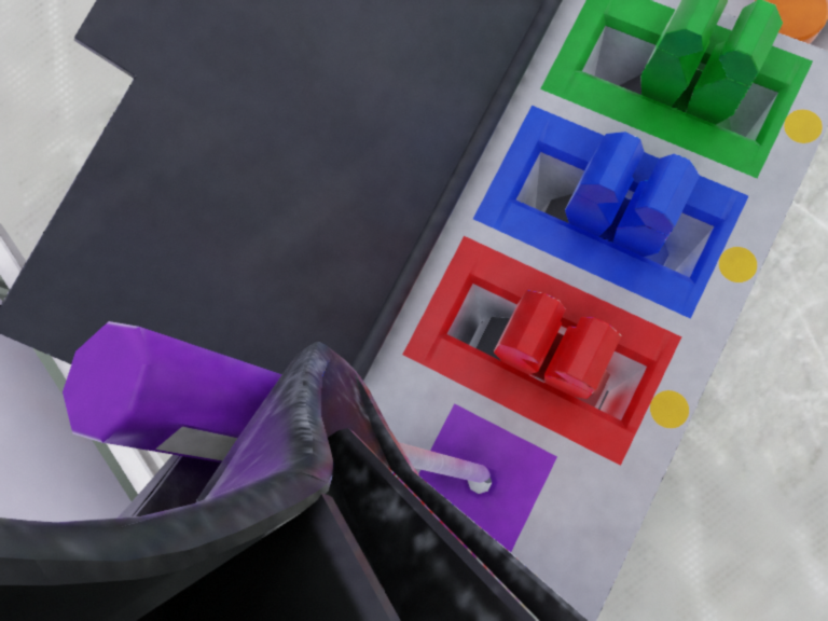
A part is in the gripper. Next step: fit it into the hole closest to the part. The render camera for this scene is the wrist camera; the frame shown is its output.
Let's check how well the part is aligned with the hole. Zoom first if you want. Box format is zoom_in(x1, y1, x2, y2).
zoom_in(430, 420, 540, 530)
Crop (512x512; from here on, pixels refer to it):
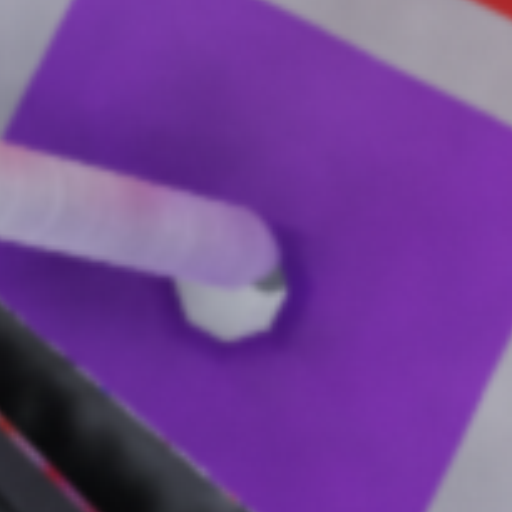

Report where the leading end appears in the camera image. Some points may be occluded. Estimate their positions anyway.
(260, 255)

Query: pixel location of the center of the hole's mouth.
(229, 285)

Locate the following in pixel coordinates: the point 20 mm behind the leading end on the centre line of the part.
(116, 219)

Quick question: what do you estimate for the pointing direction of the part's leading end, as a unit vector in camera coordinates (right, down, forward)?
[0.49, 0.28, 0.82]

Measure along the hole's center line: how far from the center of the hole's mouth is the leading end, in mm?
Unclear when looking along the axis: probably 0 to 10 mm. A side view would settle it.

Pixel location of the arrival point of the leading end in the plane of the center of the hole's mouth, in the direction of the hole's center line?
(262, 253)

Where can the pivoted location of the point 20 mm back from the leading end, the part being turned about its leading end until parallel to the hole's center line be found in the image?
(248, 264)

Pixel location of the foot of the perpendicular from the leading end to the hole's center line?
(226, 287)

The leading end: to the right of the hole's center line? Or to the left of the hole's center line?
right

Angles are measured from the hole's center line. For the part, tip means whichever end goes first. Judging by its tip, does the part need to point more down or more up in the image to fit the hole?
up

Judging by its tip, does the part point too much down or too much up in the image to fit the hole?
down

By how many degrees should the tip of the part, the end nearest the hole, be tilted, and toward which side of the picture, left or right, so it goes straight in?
22° to the left

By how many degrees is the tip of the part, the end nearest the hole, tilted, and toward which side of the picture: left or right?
22° to the right

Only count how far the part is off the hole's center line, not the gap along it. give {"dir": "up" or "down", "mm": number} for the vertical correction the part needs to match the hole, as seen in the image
{"dir": "down", "mm": 2.0}

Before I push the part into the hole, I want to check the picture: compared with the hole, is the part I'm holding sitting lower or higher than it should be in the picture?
higher
